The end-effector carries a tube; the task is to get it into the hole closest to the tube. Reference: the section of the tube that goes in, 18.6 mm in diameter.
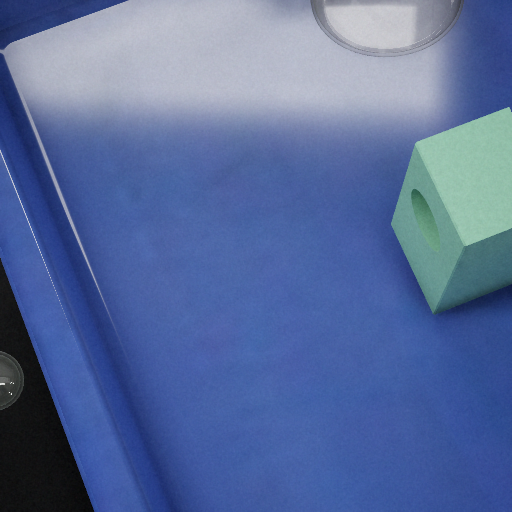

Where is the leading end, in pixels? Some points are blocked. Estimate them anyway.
[21, 370]
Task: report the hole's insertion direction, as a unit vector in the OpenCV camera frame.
[0.92, -0.36, 0.14]
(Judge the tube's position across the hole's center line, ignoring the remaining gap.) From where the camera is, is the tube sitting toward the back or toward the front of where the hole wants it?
front
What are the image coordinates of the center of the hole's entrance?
[425, 220]
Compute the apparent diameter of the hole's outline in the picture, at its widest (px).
67
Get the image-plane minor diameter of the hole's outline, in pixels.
17
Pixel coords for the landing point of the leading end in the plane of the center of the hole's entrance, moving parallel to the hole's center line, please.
[432, 211]
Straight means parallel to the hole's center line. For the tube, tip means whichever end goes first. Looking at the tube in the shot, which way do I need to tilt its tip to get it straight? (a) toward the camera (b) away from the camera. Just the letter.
b
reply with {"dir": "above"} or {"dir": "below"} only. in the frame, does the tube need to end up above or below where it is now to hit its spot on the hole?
{"dir": "below"}
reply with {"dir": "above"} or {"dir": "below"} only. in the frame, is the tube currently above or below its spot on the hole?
{"dir": "above"}
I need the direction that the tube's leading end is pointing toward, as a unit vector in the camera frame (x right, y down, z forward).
[0.94, -0.35, -0.04]
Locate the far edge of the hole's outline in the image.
[417, 223]
